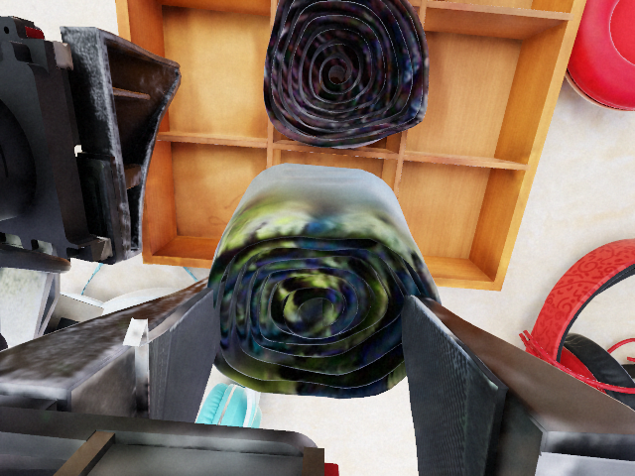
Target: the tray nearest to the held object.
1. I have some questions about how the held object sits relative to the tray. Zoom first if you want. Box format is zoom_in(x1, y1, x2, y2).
zoom_in(190, 40, 560, 410)
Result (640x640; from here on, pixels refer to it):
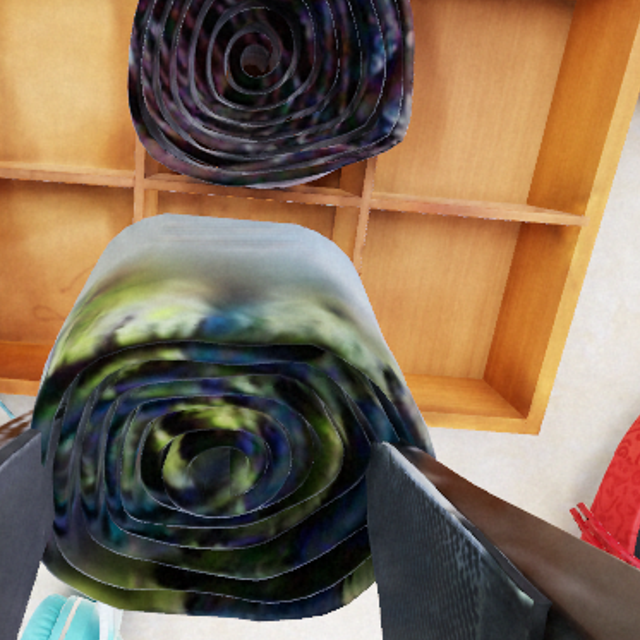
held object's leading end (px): (226,345)
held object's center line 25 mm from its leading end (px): (223,394)
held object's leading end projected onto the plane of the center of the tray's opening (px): (226,297)

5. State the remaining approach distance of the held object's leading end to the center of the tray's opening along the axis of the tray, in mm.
Unclear from this far: probably 44 to 67 mm. A closer look would settle it.
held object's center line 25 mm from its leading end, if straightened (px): (226,377)
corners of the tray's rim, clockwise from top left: (143,188), (361,205), (330,404), (137,390)

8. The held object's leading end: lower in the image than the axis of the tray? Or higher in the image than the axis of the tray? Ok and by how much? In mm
2 mm higher

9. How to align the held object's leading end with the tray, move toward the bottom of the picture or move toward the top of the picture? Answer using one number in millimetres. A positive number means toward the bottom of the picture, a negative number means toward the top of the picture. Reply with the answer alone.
2
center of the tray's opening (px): (242,303)

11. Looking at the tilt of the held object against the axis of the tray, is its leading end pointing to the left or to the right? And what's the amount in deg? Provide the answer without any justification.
2° right

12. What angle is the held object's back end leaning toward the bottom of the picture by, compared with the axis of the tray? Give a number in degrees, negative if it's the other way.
12

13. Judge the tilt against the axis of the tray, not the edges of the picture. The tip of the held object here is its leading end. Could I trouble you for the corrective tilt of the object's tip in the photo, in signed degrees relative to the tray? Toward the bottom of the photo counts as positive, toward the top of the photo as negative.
+12°
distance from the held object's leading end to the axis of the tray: 7 mm
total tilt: 12°
